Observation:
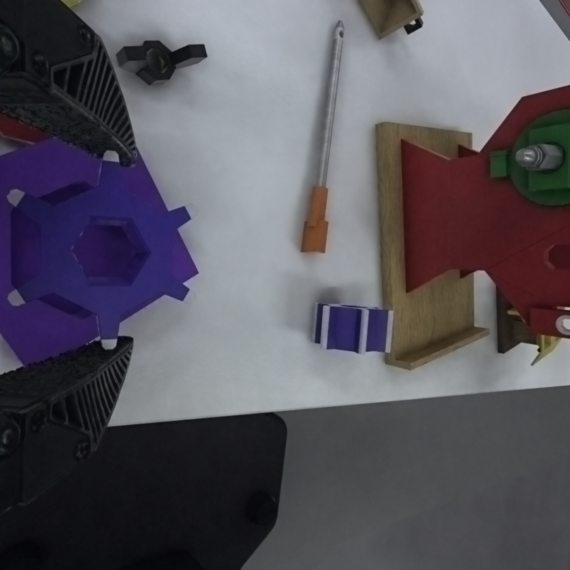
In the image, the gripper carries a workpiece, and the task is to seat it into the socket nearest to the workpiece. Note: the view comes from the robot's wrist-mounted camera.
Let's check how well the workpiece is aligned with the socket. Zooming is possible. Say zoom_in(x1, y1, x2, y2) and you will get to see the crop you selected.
zoom_in(0, 160, 310, 470)
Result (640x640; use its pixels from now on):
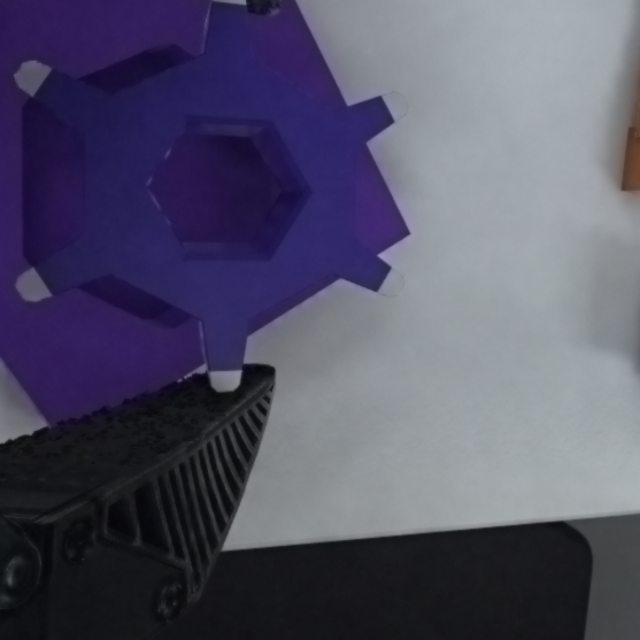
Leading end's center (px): (216, 189)
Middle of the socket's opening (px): (169, 187)
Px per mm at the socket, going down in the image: 3.8
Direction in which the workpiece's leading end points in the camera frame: [-0.42, -0.07, 0.90]
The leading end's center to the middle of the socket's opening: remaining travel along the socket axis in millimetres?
Hard to tell when looking along the axis: probably 50 to 77 mm. A side view would settle it.
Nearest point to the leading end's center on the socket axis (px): (243, 189)
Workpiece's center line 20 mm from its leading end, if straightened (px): (249, 189)
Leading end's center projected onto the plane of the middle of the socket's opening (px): (146, 187)
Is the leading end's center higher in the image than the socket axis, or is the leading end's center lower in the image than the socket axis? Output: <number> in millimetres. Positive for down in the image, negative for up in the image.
0.0
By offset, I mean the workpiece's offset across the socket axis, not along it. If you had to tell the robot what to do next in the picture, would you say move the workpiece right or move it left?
I'd say move it right.
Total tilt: 14 degrees
